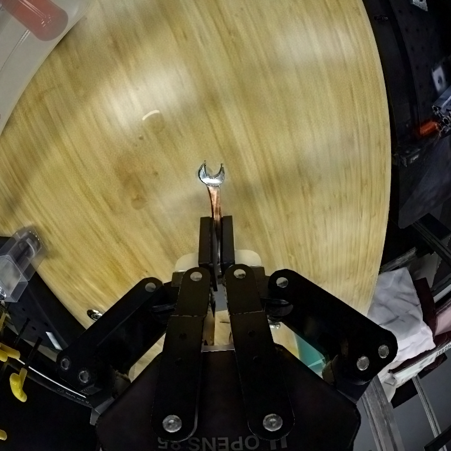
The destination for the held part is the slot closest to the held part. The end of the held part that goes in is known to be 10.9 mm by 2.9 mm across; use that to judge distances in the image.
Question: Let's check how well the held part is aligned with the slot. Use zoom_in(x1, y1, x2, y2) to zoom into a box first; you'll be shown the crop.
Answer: zoom_in(190, 220, 290, 320)
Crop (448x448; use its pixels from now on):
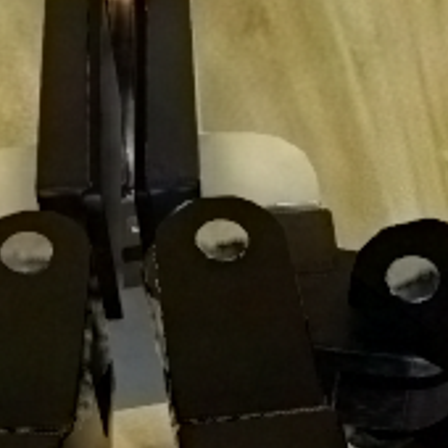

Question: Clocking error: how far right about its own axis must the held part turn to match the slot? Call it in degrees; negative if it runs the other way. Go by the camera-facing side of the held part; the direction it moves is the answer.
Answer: 3

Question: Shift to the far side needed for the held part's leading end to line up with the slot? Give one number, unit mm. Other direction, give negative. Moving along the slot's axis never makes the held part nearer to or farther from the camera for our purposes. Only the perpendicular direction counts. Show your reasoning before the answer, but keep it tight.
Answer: Leading end at (152, 228), slot at (155, 249)
Gap along the axis ≈ 5.0 mm
Pushed straight in, it lands at (156, 249)
Its miss has a component of 0.4 px to the far side
Scale that way ≈ 4.25 px/mm
Offset = 0.4 / 4.25 = 0.1 mm
=> -0.1

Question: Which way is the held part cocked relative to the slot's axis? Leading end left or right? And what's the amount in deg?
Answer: 2 deg left

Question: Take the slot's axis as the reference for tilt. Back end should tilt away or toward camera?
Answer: away

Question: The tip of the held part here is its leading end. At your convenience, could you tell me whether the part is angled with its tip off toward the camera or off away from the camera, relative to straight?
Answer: Away

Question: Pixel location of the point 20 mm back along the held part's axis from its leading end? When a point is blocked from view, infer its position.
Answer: (141, 154)

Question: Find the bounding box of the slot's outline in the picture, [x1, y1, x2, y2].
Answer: [121, 237, 189, 262]

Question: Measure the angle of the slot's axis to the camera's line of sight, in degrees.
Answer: 44

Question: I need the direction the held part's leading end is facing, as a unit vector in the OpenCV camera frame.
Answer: [0.07, 0.71, 0.70]

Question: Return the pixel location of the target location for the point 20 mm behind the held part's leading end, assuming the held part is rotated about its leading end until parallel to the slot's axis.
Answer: (134, 137)
